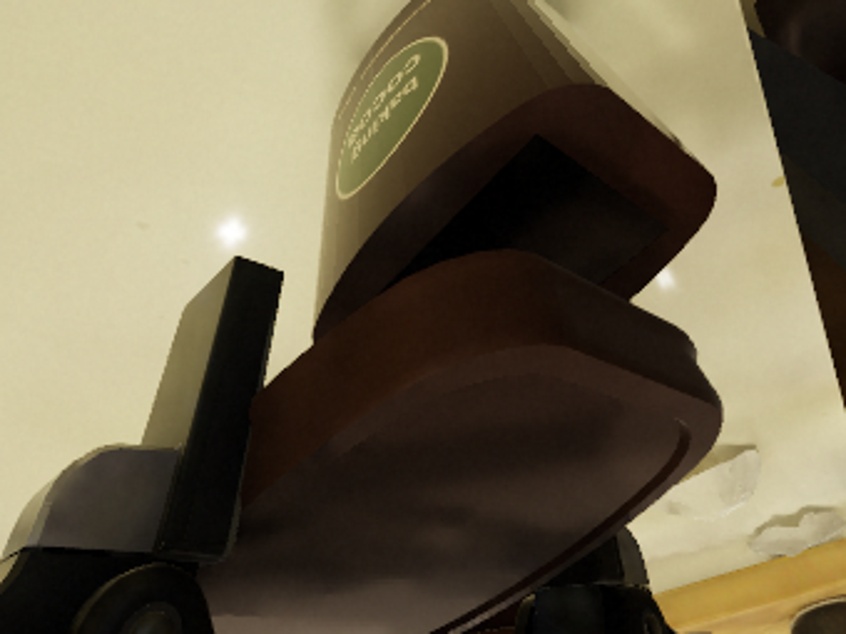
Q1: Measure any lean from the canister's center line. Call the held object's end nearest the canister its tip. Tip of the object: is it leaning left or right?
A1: Left.
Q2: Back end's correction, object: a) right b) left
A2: b
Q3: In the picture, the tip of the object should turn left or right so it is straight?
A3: right
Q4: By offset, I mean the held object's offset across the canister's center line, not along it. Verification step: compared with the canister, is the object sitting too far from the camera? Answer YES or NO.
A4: YES
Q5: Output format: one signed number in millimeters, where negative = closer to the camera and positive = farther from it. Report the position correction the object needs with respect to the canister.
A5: -3.4
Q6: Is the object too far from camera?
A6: Yes
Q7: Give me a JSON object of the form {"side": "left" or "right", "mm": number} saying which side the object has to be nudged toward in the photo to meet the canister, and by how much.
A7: {"side": "right", "mm": 25.0}
